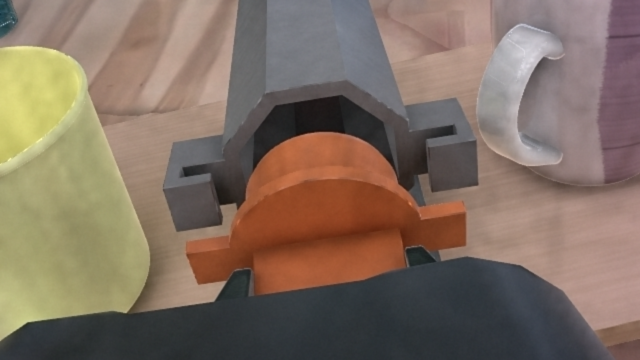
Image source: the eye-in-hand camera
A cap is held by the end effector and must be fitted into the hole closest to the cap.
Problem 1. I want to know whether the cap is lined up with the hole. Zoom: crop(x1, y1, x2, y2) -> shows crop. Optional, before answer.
crop(160, 30, 450, 320)
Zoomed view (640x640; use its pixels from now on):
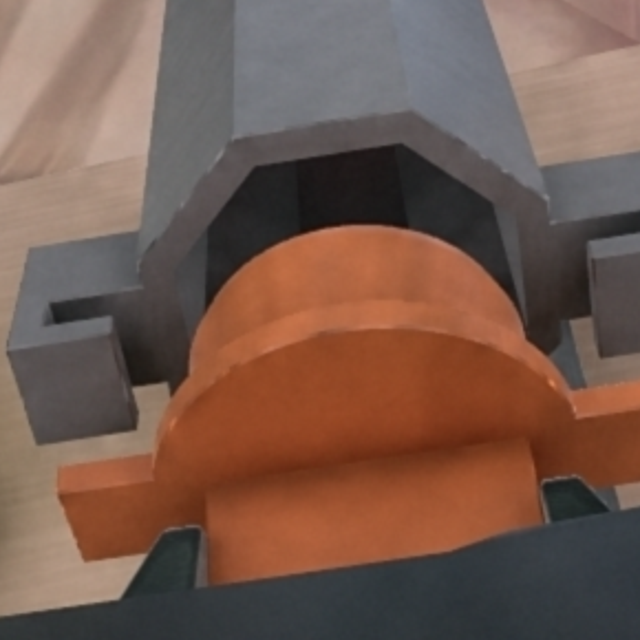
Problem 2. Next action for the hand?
Swing the cap's rear end 10° nearer to the camera, pivoting on its leading end. Move the cap 2 mm nearer to the camera. Then guide it straight in.
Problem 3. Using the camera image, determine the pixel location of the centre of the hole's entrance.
(354, 305)
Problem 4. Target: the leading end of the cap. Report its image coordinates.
(355, 343)
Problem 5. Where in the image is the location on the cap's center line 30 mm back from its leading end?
(377, 544)
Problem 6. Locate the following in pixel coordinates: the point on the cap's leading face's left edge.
(198, 359)
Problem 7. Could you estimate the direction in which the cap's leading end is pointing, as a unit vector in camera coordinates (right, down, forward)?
[-0.07, -0.68, 0.73]
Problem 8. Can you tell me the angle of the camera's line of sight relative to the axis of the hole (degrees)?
32°
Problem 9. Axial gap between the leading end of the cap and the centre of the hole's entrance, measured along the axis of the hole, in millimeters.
5 mm
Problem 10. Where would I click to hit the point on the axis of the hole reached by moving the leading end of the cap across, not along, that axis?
(357, 328)
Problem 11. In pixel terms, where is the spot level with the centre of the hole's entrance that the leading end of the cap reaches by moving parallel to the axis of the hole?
(353, 319)
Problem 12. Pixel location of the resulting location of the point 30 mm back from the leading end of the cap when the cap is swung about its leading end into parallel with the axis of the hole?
(372, 506)
